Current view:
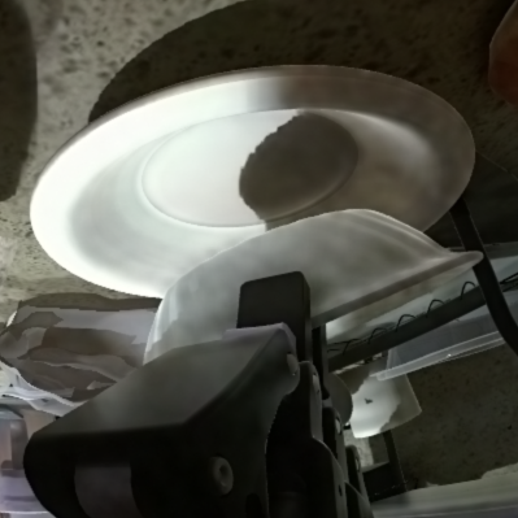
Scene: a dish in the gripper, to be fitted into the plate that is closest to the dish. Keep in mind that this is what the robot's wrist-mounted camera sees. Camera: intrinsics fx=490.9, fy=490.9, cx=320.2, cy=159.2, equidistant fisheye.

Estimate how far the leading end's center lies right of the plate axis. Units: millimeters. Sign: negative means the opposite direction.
+2.9
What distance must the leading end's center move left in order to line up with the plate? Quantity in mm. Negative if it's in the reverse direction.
+2.9
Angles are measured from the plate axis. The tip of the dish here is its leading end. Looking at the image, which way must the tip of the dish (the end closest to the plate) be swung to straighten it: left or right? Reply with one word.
right
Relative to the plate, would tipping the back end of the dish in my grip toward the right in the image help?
No
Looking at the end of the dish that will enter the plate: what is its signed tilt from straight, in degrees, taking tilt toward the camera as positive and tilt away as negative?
8°
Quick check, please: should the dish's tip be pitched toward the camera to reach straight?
No
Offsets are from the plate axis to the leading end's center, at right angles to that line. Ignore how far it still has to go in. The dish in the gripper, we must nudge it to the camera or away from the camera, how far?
Away from the camera, 3.4 mm.
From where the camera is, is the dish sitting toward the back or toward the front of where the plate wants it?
front
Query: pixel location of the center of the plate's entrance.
x=261, y=233
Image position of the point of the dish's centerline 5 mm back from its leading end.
x=275, y=267
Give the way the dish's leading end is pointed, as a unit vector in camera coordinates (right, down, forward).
[-0.39, -0.85, 0.36]
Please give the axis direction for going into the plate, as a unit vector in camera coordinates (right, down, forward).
[-0.22, -0.83, 0.51]
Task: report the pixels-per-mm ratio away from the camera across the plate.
0.8
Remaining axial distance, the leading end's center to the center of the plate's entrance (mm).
16.1 mm
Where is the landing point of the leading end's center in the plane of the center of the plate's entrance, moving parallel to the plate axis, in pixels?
x=266, y=229
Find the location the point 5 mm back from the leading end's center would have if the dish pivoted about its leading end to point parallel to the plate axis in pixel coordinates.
x=273, y=268
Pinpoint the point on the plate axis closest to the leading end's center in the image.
x=266, y=262
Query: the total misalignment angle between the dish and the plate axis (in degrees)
13 deg
